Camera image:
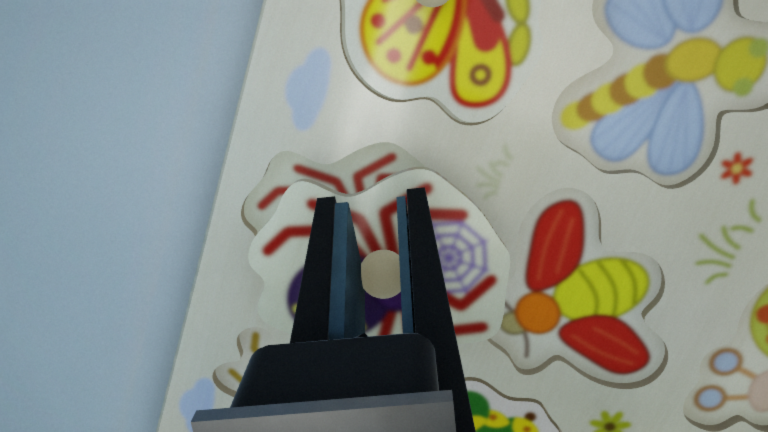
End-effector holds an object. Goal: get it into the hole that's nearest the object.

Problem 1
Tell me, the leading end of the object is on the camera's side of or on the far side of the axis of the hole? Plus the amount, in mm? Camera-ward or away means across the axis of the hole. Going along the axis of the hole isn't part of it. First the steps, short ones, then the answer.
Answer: Leading end at (378, 276), hole at (351, 234)
Gap along the axis ≈ 31.5 mm
Pushed straight in, it lands at (386, 231)
Its miss has a component of 11.3 px towards the camera
Scale that way ≈ 2.98 px/mm
Offset = 11.3 / 2.98 = 3.8 mm
Answer: Camera's side, 3.8 mm
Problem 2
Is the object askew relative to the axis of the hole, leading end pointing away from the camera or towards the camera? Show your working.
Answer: Leading end at (378, 276)
10 mm back along its center line: (376, 290)
If it were straight, that would be at (375, 294)
The difference has a component of 3.9 px towards the camera
At about 3.56 px/mm, that's 3.9 / 3.56 = 1.1 mm
Its back end leans asin(1.1 / 10) = 6° that way, so its leading end points away from the camera
Answer: Away
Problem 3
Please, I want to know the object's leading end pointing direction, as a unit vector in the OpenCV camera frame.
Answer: [0.04, -0.26, 0.97]
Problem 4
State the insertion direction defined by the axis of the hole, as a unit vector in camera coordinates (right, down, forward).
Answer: [0.07, -0.36, 0.93]
